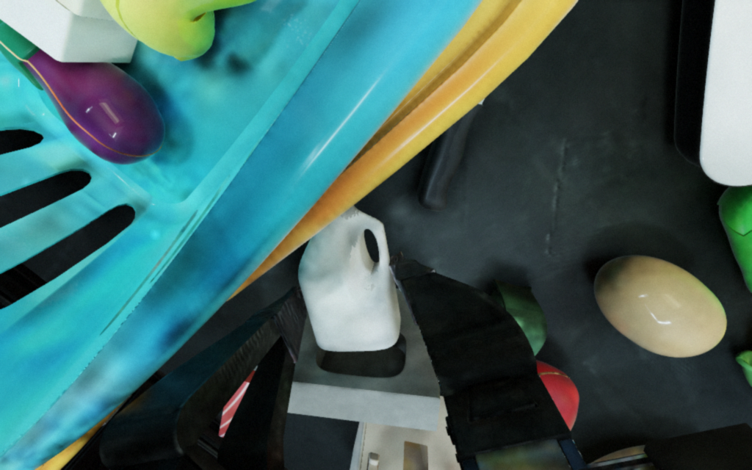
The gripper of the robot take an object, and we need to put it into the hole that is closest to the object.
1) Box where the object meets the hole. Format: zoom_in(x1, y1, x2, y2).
zoom_in(240, 220, 480, 460)
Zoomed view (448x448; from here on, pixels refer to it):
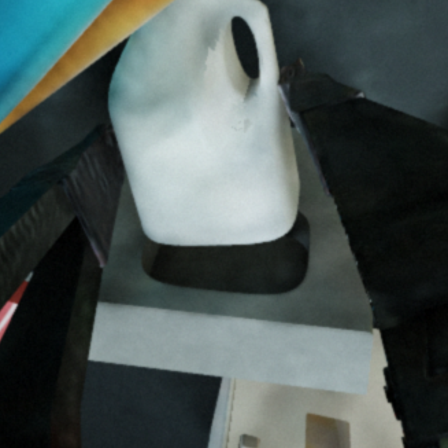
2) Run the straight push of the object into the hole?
Not yet. Tilt the object's tail end 7.8° right and 5.1° toward the camera, pivoting on its leading end. Move the object 0.0053 m toward the camera. Then push it straight in.
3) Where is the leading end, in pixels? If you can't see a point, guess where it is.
(224, 209)
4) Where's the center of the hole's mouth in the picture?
(227, 241)
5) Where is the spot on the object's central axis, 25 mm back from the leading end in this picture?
(206, 131)
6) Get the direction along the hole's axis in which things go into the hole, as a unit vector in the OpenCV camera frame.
[0.02, 0.89, 0.46]
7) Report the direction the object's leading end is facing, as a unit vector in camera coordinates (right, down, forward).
[0.16, 0.91, 0.38]
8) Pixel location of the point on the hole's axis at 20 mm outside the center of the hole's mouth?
(225, 183)
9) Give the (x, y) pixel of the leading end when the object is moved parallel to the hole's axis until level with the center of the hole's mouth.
(225, 226)
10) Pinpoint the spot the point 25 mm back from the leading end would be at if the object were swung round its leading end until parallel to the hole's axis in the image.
(220, 134)
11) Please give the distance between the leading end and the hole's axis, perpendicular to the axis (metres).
0.0053 m
